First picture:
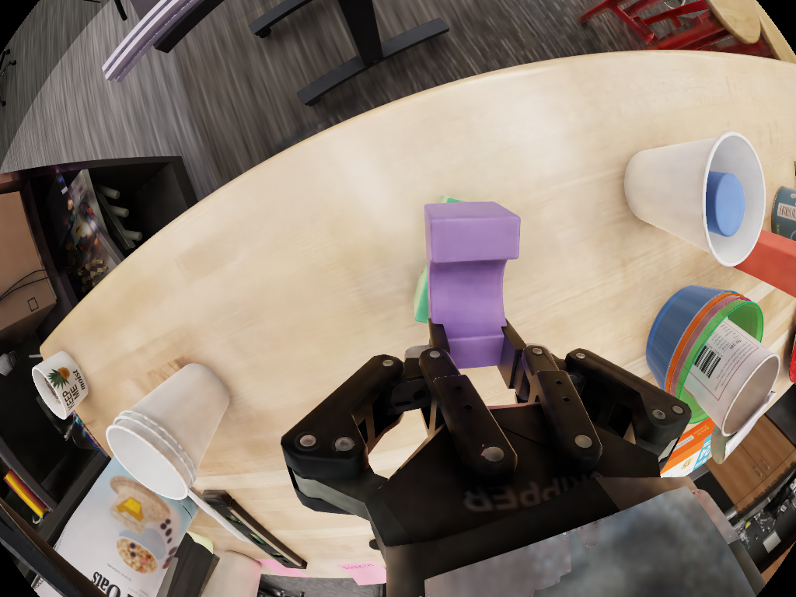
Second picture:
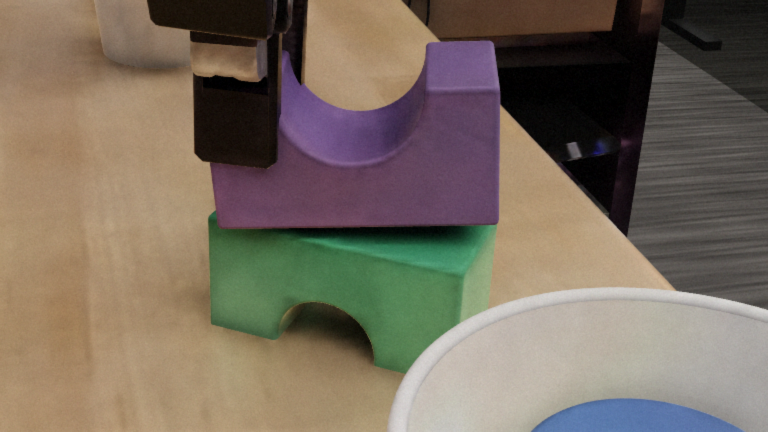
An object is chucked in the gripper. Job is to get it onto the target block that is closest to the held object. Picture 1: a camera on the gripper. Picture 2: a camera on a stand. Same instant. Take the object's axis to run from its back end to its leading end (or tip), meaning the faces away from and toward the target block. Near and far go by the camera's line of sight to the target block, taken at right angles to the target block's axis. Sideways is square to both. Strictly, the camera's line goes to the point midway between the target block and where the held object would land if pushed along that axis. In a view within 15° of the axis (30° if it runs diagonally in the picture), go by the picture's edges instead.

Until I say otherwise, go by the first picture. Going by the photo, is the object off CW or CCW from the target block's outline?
It's off 17° CCW.
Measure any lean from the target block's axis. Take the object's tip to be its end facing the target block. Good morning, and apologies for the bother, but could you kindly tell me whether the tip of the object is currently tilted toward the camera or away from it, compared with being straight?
Toward
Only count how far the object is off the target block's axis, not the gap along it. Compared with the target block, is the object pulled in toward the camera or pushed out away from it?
Pulled in
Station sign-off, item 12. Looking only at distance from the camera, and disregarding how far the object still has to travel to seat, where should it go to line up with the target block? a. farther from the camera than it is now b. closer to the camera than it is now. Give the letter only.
a
